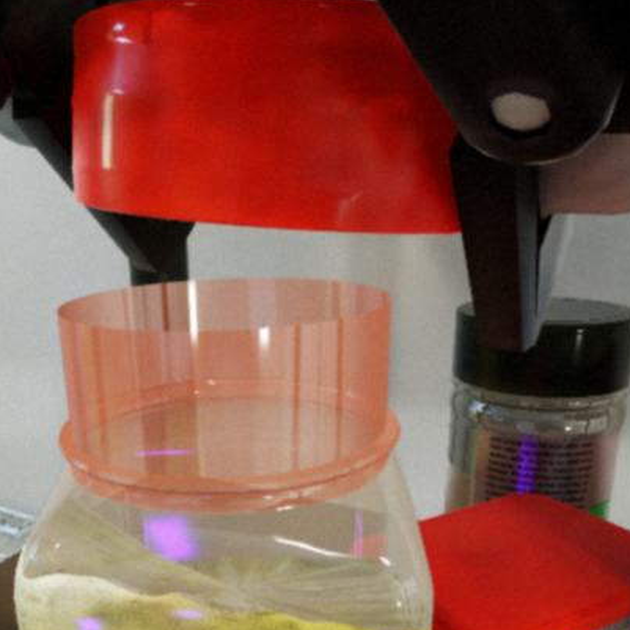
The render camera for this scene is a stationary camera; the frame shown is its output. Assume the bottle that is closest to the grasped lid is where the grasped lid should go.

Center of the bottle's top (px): (227, 417)
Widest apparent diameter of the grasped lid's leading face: 429 px
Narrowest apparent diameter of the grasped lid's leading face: 33 px
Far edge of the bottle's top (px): (231, 374)
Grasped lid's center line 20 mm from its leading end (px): (298, 40)
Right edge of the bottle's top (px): (399, 413)
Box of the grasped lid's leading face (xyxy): [75, 193, 503, 234]
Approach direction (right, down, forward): [0.04, 0.95, 0.32]
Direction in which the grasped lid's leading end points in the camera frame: [-0.05, 0.93, 0.36]
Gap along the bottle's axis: 31 mm
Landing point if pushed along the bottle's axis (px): (286, 427)
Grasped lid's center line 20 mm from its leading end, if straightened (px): (282, 41)
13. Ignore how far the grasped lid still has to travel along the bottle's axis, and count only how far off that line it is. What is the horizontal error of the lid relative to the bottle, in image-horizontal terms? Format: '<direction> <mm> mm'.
right 9 mm
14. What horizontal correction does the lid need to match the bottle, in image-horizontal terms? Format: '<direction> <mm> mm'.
left 9 mm
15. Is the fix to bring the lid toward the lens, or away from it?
Away from the lens, 6 mm.
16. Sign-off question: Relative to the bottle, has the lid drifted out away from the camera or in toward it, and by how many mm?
In toward the camera, 6 mm
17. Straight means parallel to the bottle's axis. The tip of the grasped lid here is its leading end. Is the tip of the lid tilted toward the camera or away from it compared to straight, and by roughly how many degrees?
Away from the camera, 2°
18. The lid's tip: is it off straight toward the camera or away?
Away, by 2°.
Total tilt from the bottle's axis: 6 deg
